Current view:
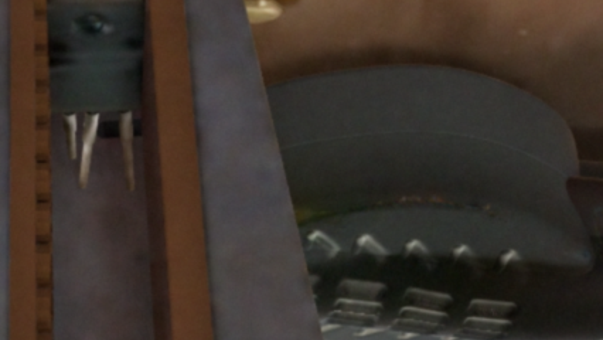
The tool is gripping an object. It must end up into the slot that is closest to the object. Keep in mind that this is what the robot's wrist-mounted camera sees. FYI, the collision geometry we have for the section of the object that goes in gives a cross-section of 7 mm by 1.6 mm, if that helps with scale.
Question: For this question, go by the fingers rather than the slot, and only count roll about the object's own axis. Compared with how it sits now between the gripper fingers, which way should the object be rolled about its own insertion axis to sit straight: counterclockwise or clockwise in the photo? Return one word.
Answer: counterclockwise
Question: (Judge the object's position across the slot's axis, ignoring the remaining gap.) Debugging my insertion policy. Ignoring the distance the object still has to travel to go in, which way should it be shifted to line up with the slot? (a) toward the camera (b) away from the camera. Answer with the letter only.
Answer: b
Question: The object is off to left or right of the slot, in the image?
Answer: Left
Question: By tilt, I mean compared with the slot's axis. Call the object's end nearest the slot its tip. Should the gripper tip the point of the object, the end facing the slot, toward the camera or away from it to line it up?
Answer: Toward the camera
